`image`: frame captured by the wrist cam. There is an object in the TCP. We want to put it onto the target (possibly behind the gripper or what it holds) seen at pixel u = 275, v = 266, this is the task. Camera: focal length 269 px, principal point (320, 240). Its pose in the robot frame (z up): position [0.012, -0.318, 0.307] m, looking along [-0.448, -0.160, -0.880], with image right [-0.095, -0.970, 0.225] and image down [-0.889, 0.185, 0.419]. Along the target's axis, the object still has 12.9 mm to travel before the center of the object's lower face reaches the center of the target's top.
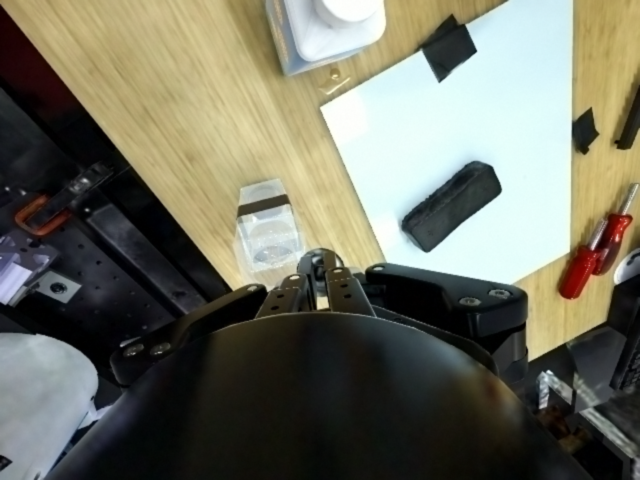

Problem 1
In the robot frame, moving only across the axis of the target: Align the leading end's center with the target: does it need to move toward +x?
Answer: Yes

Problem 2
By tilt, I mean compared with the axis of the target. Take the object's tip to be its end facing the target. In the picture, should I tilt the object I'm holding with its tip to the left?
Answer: Yes

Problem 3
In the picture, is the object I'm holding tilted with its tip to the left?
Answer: No

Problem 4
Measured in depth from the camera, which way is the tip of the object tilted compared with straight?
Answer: Away from the camera

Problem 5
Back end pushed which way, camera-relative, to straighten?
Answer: Away from the camera.

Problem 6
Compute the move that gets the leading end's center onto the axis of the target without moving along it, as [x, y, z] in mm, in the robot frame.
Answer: [3.3, 28.2, 0.0]

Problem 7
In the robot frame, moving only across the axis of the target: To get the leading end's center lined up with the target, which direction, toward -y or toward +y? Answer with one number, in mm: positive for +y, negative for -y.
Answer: 28

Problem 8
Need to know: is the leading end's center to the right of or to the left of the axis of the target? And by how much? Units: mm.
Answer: 28 mm right

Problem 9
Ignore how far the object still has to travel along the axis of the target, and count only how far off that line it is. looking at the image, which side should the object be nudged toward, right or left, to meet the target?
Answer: left

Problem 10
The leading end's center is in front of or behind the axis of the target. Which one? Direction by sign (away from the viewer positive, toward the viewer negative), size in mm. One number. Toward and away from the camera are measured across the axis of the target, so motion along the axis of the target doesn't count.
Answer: 6

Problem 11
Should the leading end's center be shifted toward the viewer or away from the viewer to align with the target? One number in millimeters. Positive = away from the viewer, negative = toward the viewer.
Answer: -6
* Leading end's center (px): (320, 272)
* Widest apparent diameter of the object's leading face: 49 px
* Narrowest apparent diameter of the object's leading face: 48 px
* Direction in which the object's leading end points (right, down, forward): [0.04, 0.03, 1.00]
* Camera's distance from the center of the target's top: 18.2 cm
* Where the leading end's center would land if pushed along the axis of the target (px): (316, 262)
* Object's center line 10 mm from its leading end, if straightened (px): (324, 281)
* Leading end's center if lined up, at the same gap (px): (276, 277)
